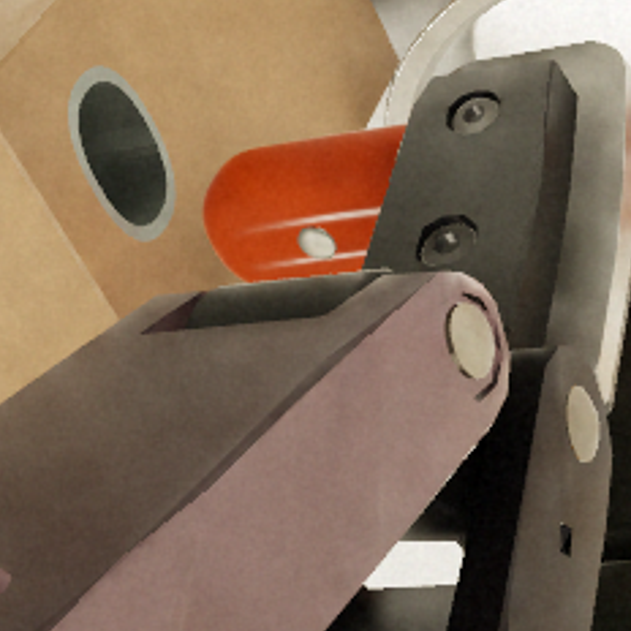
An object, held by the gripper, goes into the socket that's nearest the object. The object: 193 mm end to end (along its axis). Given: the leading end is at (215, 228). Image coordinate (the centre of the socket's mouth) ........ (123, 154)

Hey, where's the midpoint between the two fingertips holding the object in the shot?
(585, 166)
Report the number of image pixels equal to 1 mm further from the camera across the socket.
5.1
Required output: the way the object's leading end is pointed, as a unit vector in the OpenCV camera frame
[-0.82, 0.20, 0.53]
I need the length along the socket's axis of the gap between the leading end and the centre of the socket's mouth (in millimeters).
9.1 mm
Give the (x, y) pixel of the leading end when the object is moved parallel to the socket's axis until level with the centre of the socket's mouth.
(156, 236)
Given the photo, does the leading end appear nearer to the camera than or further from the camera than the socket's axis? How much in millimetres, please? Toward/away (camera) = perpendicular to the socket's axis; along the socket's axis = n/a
further, 4.1 mm
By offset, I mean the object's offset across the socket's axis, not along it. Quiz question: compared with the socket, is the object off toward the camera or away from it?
Away from it
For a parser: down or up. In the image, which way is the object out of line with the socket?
down
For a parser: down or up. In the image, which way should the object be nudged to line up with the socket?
up
